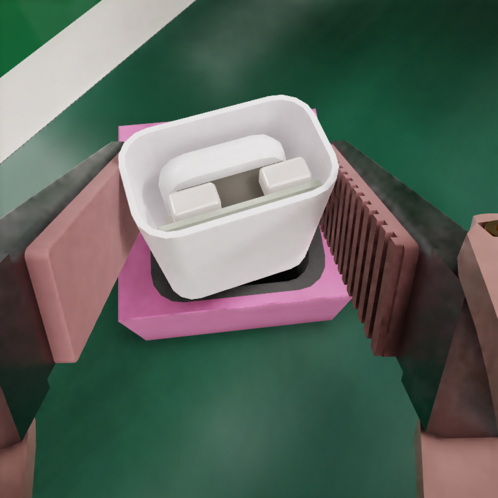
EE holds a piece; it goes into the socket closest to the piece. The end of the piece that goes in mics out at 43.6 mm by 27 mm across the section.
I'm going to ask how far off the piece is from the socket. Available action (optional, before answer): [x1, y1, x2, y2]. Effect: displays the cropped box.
[120, 160, 370, 410]
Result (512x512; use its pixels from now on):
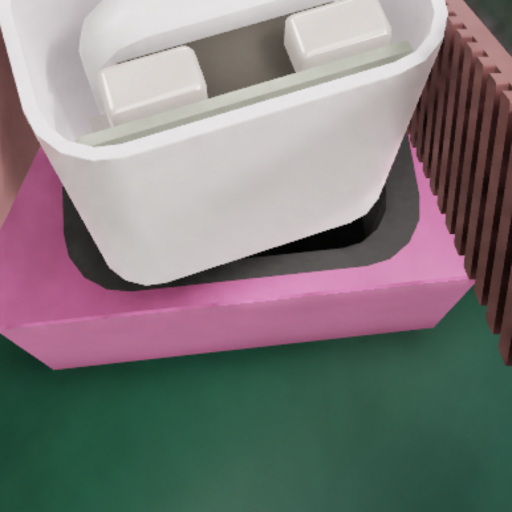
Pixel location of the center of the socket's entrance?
(238,170)
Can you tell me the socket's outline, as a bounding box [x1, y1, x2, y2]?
[94, 81, 386, 267]
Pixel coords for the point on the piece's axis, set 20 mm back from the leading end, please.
(228,116)
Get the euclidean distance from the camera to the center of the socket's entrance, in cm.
13.5 cm
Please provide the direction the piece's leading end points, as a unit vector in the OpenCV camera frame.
[-0.02, 0.39, 0.92]
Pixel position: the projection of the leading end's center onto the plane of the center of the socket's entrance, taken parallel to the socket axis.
(232,191)
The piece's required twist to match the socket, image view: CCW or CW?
CW
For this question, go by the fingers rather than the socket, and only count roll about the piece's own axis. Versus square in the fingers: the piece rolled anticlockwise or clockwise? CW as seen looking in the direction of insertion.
Anticlockwise
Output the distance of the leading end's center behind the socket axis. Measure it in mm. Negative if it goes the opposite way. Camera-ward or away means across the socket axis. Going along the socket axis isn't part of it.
-3.4
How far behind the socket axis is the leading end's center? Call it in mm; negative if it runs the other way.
-3.4
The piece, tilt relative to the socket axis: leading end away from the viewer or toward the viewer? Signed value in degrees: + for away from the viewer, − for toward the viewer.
-2
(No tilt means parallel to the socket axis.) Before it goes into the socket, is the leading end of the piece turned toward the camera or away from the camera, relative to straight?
toward
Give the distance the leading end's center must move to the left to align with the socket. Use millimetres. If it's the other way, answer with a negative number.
-1.2
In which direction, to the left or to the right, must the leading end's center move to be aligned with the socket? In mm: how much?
1.2 mm right
